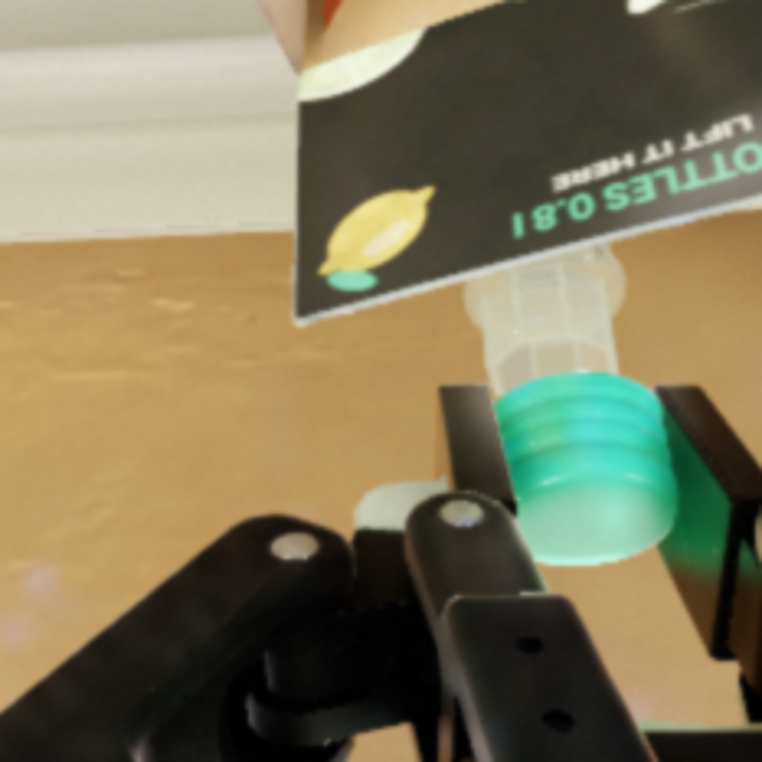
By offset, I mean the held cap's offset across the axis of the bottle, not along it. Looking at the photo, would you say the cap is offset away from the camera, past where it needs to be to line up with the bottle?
No
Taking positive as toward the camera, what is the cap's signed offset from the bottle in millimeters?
+4.3 mm
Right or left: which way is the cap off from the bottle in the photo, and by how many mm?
Right, 1.7 mm
